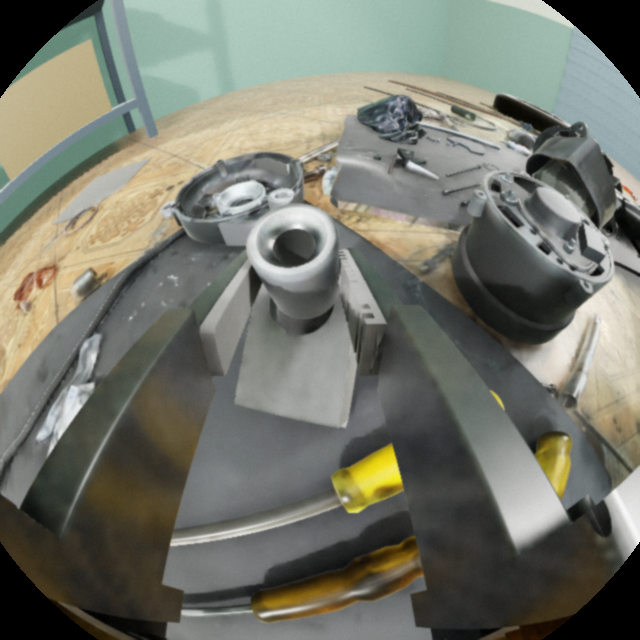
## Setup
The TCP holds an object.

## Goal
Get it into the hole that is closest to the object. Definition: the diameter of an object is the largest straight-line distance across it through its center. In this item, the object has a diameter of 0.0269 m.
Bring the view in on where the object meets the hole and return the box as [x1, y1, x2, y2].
[210, 180, 400, 370]
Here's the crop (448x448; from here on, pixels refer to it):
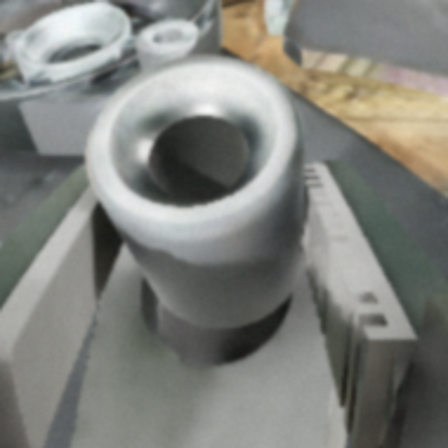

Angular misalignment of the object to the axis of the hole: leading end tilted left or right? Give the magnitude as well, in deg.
10° left

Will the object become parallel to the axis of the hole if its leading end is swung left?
no

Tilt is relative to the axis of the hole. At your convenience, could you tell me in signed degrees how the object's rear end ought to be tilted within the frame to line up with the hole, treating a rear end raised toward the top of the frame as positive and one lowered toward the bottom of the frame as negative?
-3°

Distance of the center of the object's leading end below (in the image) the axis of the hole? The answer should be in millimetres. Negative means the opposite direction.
-2.9
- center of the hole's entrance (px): (214, 287)
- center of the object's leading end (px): (224, 252)
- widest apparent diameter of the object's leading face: 160 px
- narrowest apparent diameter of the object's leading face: 143 px
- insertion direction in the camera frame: [0.23, 0.24, 0.94]
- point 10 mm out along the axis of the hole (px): (196, 268)
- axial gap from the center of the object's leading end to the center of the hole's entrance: 9.0 mm
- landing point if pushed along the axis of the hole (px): (238, 269)
